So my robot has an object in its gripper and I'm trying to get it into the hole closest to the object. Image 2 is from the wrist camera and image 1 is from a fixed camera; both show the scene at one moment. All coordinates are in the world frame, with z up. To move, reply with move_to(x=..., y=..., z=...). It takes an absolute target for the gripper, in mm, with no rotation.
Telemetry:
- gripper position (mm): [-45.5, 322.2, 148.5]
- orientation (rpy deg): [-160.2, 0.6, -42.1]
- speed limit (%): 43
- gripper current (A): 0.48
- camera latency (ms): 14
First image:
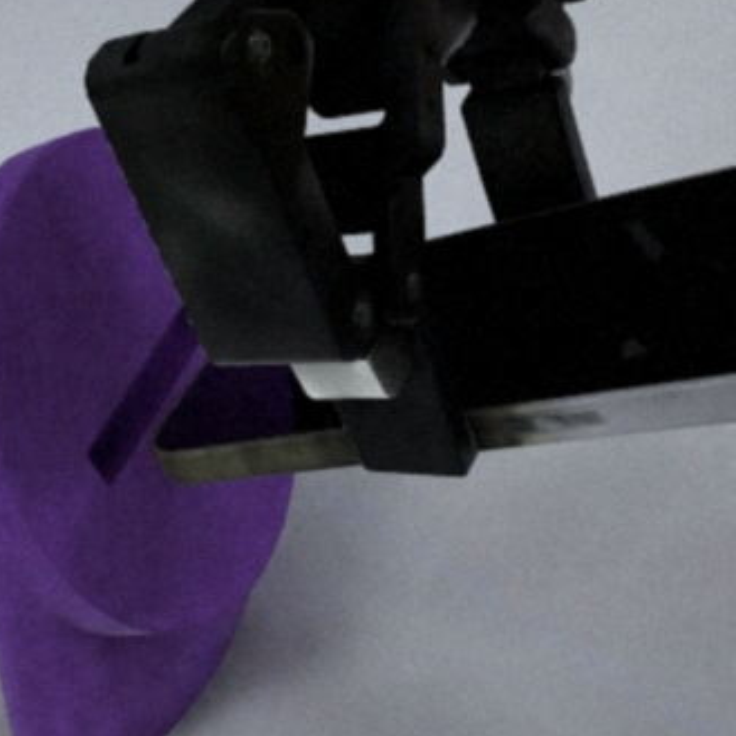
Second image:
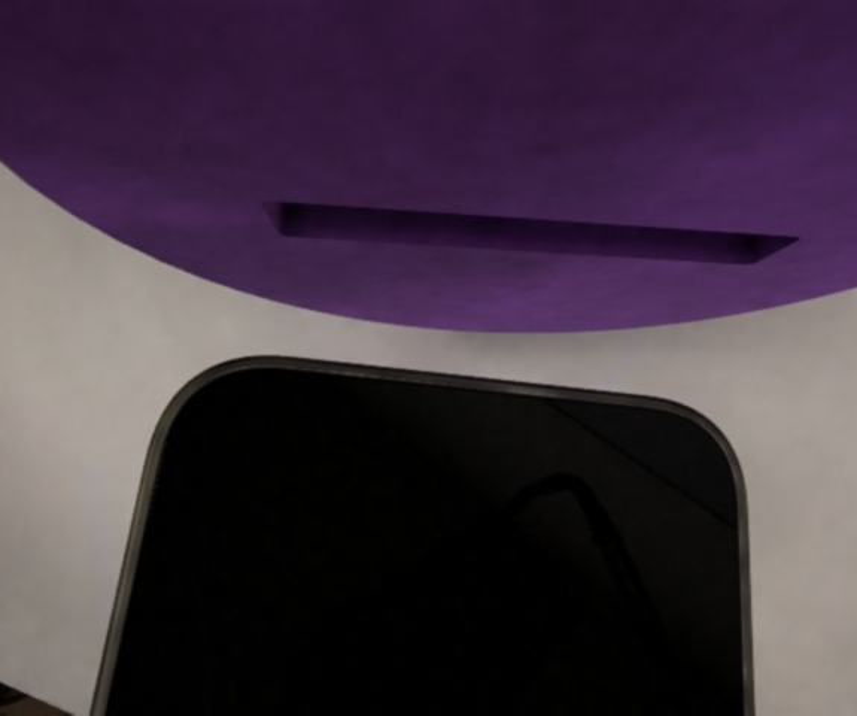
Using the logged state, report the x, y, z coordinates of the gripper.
[-45.5, 322.2, 148.5]

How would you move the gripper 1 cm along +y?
move_to(x=-45.5, y=332.2, z=148.5)
